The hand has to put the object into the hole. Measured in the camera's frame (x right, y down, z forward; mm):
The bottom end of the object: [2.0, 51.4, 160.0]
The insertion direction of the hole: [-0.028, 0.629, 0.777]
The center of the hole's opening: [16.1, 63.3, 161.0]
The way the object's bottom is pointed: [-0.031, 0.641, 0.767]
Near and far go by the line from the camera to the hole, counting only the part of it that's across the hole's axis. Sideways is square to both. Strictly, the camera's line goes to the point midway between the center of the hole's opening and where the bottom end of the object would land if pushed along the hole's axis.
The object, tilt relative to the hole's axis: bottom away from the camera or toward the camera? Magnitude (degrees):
toward, 1°

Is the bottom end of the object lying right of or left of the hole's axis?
left

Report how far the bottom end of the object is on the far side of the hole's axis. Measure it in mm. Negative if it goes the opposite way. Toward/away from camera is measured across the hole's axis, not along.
5.0

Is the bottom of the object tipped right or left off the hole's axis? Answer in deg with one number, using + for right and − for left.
0
